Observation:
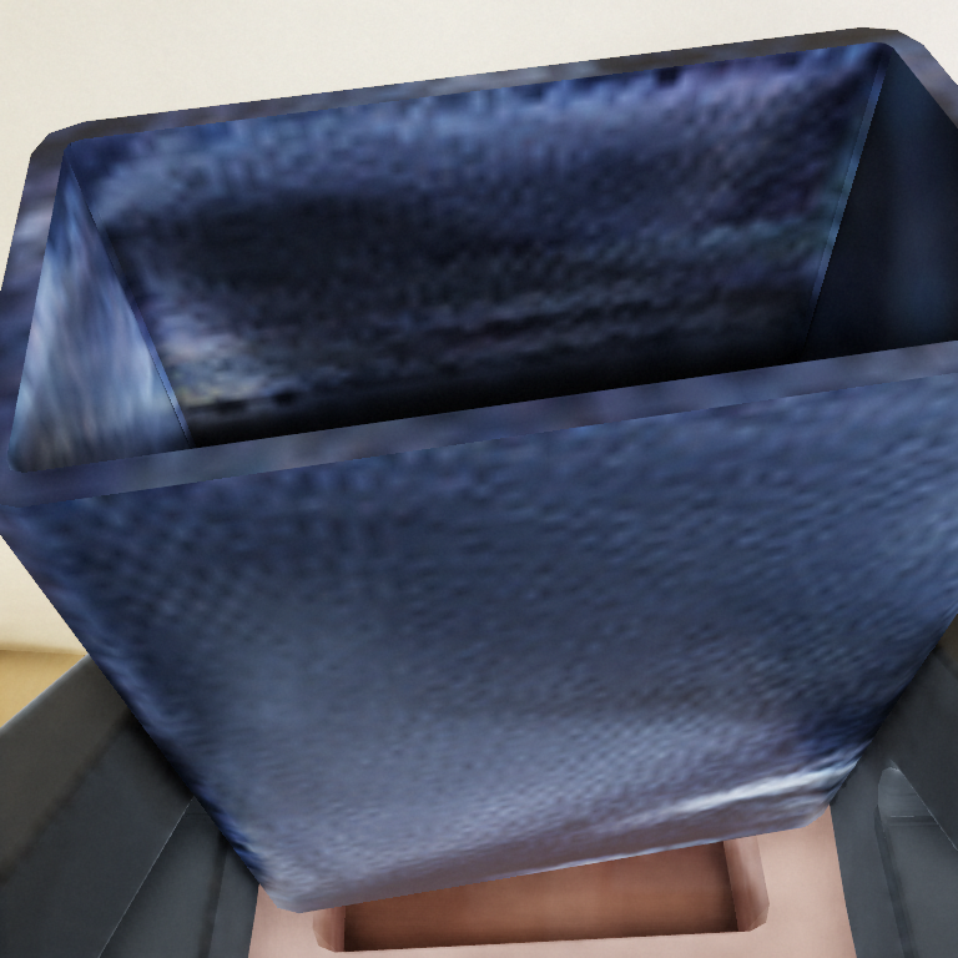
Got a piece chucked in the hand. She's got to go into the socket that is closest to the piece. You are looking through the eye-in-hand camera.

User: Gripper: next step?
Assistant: Swing the piece's rear end 3° toward the camera, pivoting on its leading end. Roll it 7° clockwise, as seen from its rear end. Then push it straight in.
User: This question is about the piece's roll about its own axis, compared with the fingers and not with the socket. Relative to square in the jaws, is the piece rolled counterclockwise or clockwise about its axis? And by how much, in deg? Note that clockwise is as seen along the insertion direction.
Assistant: counterclockwise, 9°
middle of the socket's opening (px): [532, 812]
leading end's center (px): [528, 730]
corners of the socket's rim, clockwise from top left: [323, 711], [728, 688], [774, 930], [310, 953]
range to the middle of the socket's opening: 10.5 cm
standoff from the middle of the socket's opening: 22.1 mm
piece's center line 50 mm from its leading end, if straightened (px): [508, 288]
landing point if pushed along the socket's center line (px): [531, 808]
